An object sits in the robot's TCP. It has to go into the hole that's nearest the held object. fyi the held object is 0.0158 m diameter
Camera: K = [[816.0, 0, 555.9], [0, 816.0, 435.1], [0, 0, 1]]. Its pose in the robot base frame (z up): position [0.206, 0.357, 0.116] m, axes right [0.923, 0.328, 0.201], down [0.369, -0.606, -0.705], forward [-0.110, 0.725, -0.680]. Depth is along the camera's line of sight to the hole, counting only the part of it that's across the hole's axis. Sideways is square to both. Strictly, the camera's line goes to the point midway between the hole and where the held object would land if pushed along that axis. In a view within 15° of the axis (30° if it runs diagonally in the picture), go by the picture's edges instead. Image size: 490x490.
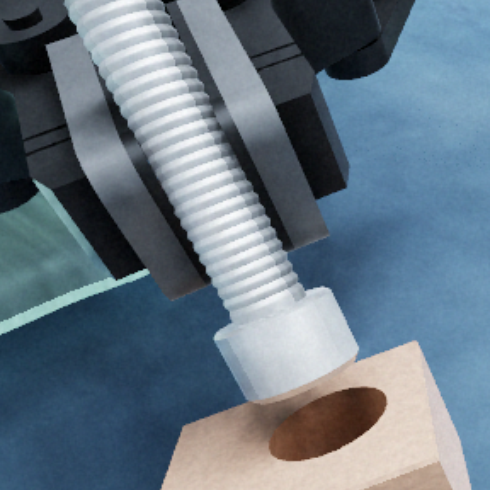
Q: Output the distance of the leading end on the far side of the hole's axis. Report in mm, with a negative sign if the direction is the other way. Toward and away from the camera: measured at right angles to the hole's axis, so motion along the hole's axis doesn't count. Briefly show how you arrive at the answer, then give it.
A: Leading end at (306, 379), hole at (328, 422)
Gap along the axis ≈ 6.1 mm
Pushed straight in, it lands at (326, 416)
Its miss has a component of 6.0 px away from the camera
Scale that way ≈ 3.18 px/mm
Offset = 6.0 / 3.18 = 1.9 mm
Final answer: +1.9
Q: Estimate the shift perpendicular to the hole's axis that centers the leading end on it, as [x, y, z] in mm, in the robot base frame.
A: [1.1, -1.4, 0.6]
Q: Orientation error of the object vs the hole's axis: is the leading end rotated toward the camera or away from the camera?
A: Toward
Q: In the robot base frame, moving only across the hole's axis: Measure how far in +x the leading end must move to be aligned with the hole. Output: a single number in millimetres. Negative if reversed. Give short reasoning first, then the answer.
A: Move right ≈ -0.1 mm, along [0.60, 0.73, 0.34]
Move away from the camera ≈ -1.9 mm, along [-0.63, 0.69, -0.36]
x: -0.1 × 0.6 + -1.9 × -0.63 = 1.1 mm
Final answer: +1.1
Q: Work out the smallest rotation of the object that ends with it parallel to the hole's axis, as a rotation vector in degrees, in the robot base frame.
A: [8, 8, 4]
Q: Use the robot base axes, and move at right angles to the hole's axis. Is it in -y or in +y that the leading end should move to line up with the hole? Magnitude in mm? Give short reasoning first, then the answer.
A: Move right ≈ -0.1 mm, along [0.60, 0.73, 0.34]
Move away from the camera ≈ -1.9 mm, along [-0.63, 0.69, -0.36]
y: -0.1 × 0.73 + -1.9 × 0.69 = -1.4 mm
Final answer: 1.4 mm -y
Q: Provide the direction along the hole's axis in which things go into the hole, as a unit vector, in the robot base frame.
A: [0.49, 0.00, -0.87]
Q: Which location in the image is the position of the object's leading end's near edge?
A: (312, 389)
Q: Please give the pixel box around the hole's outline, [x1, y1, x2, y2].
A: [268, 386, 387, 461]
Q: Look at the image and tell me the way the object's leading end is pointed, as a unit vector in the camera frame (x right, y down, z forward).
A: [0.35, 0.87, 0.36]
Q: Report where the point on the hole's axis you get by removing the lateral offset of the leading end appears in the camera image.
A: (308, 384)
